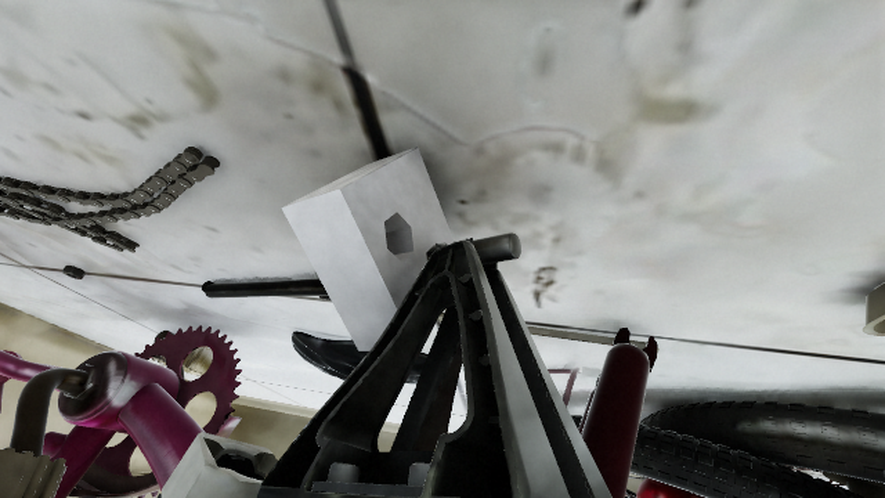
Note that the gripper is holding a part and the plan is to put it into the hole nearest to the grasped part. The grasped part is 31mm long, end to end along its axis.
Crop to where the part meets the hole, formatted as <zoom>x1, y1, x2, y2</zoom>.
<zoom>380, 150, 600, 370</zoom>
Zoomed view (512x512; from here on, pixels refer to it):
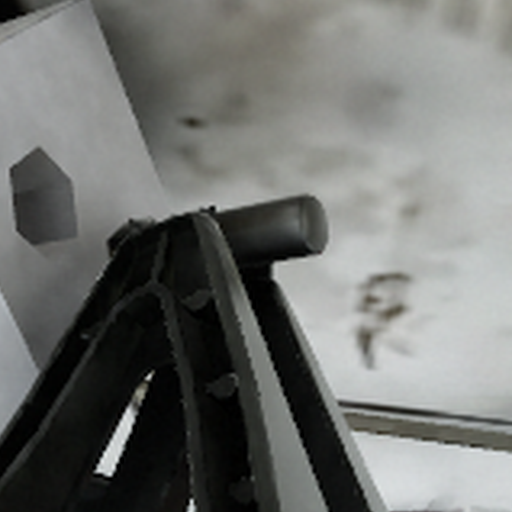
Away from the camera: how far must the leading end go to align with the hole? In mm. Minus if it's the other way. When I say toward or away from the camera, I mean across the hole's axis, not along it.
-7.8
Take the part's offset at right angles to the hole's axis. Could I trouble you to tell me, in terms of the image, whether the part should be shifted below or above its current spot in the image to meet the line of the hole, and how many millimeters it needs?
Above, 10.2 mm
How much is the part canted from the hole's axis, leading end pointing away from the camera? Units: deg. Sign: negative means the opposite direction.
4
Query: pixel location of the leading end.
(125, 259)
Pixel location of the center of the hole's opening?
(45, 204)
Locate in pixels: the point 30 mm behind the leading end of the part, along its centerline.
(306, 225)
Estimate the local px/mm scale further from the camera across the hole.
4.1
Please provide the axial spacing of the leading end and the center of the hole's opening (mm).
6.9 mm
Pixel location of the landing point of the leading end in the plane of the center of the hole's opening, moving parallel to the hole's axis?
(87, 265)
